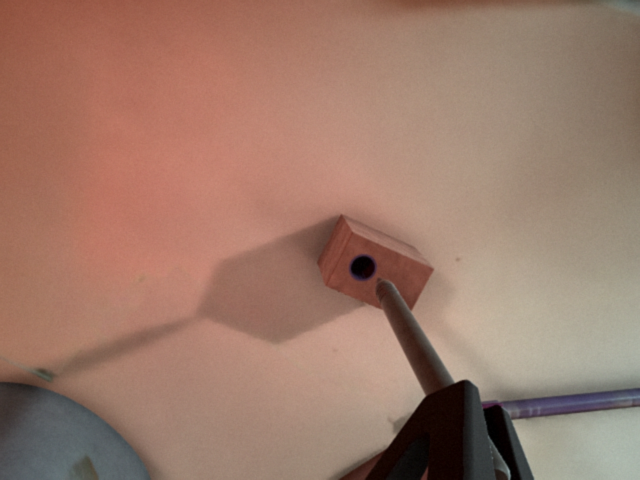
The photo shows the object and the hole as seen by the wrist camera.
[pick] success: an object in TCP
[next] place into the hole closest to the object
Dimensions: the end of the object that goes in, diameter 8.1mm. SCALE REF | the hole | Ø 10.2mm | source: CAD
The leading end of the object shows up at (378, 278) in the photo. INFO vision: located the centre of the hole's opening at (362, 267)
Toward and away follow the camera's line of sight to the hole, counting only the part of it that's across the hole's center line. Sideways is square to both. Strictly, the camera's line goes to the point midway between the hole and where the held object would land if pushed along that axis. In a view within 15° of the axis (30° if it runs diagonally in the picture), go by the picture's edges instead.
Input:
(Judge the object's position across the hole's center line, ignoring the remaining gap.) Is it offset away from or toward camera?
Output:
Away

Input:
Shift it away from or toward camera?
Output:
Toward

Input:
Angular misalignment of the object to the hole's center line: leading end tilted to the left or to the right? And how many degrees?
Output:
1 degree right

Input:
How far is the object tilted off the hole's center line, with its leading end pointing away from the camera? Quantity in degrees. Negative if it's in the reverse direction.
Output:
4

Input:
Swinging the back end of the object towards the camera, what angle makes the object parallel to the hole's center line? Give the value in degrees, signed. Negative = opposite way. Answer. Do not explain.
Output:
-4
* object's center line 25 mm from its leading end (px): (388, 297)
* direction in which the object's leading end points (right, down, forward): [-0.06, -0.22, 0.97]
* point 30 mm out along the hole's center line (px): (377, 293)
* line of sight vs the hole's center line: 21 degrees
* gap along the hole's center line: 7.6 mm
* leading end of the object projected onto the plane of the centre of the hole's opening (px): (374, 272)
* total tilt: 4 degrees
